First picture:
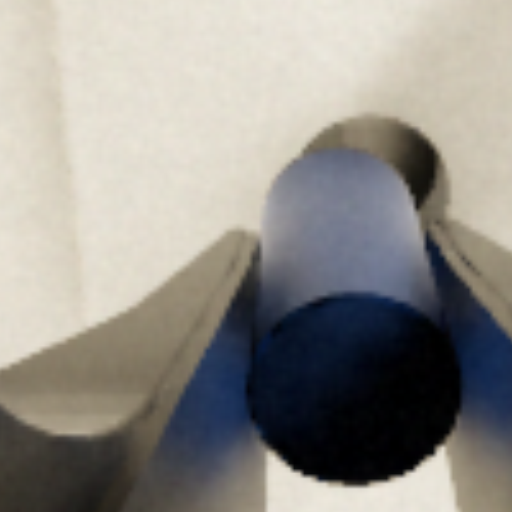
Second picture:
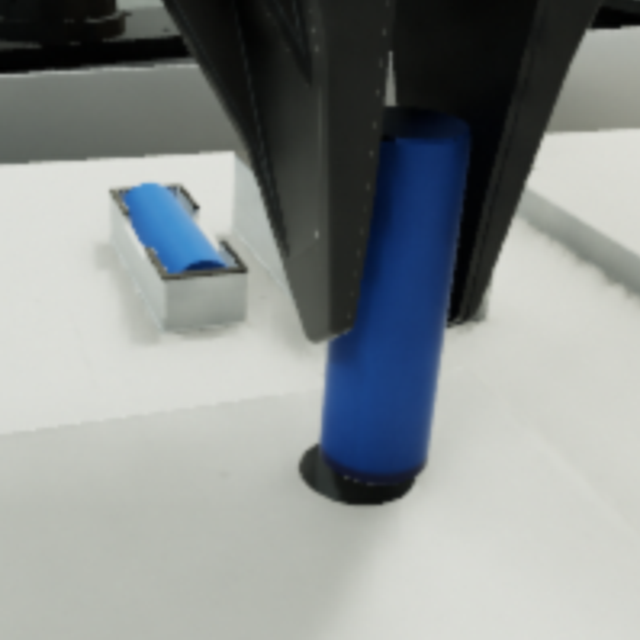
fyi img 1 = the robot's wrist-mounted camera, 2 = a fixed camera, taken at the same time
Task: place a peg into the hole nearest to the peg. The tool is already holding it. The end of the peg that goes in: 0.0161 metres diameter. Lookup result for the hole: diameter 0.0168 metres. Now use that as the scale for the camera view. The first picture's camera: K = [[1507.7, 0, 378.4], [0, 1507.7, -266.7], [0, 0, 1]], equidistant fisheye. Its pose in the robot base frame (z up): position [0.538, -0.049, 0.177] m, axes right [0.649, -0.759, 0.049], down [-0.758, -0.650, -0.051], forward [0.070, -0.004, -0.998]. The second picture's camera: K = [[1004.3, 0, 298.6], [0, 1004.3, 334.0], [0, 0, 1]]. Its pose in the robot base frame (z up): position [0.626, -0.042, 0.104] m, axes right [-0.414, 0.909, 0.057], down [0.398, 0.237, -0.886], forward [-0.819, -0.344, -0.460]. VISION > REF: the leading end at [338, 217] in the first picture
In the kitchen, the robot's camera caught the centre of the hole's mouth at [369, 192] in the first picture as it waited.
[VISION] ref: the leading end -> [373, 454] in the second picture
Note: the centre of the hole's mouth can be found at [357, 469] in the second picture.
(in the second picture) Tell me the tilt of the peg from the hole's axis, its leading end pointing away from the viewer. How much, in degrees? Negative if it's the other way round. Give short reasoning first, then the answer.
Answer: If it were straight, the peg would be seen about 56° from end-on
It's seen about 56° from end-on
Its tail end leans 56 - 56 = 0°
=> 0
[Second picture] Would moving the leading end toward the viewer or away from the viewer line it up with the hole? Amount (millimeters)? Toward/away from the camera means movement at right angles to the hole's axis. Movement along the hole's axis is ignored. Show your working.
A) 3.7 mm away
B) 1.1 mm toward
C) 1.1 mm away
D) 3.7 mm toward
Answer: The second picture: leading end at [373, 454], hole at [357, 469]
The first picture: leading end at [338, 217], hole at [369, 192]
Let g be the gap along the axis, d the offset away from the second picture's camera, and s the offset to the right in the second picture
s ≈ 2.0 mm
In the second picture it looks 2.3 mm out along the axis: 0.82 g + 0.57 d = 2.3
In the first picture it looks 2.1 mm out along the axis: 0.25 g + 0.82 d - 0.51 s = 2.1
Solving: g = 0.2 mm, d = 3.7 mm
=> D
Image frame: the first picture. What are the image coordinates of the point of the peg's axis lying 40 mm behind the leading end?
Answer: [348, 347]
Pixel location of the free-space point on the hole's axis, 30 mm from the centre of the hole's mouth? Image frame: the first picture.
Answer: [384, 278]
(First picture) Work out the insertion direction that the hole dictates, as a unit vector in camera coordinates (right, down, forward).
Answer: [-0.05, 0.05, 1.00]
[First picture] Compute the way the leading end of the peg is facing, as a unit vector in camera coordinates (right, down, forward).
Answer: [-0.05, 0.05, 1.00]
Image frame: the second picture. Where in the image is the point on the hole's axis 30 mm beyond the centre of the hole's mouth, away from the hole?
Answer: [376, 280]
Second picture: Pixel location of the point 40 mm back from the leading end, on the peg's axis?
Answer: [401, 197]
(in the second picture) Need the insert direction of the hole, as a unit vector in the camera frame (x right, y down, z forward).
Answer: [-0.06, 0.89, 0.46]
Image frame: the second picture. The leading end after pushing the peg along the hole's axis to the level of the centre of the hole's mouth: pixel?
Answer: [372, 456]
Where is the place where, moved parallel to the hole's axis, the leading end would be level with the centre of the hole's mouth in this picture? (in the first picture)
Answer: [338, 216]
